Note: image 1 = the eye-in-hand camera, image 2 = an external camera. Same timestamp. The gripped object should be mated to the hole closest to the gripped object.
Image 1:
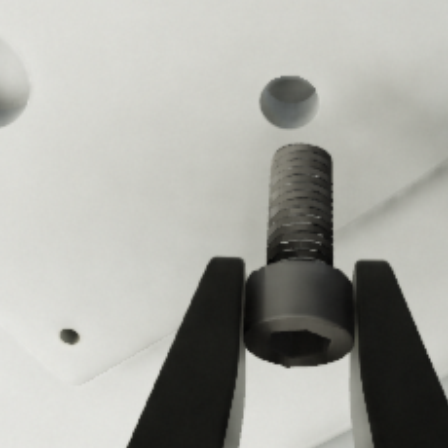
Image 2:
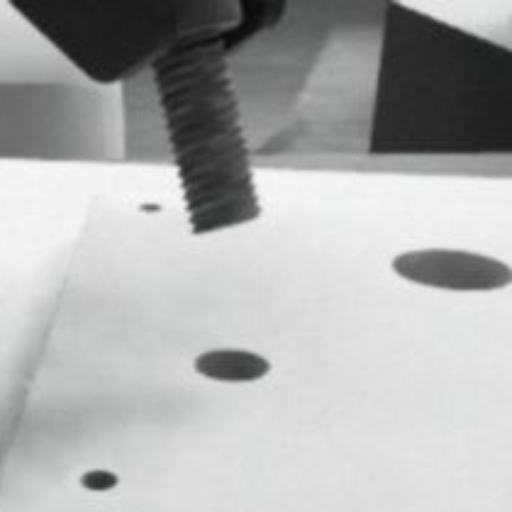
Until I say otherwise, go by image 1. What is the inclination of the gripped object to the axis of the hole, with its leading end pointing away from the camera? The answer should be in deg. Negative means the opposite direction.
-22.1
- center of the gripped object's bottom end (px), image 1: (301, 160)
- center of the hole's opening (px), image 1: (289, 103)
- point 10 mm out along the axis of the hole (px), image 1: (287, 132)
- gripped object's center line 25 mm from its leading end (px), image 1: (298, 322)
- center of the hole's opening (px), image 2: (231, 364)
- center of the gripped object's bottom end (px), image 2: (228, 224)
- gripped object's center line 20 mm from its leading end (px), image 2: (183, 38)
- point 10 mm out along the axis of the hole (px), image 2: (237, 284)
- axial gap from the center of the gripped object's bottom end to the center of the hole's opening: 17 mm
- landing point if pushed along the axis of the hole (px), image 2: (218, 368)
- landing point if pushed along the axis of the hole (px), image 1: (303, 105)
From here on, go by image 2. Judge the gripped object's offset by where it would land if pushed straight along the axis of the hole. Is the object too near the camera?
Yes
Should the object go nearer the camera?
No
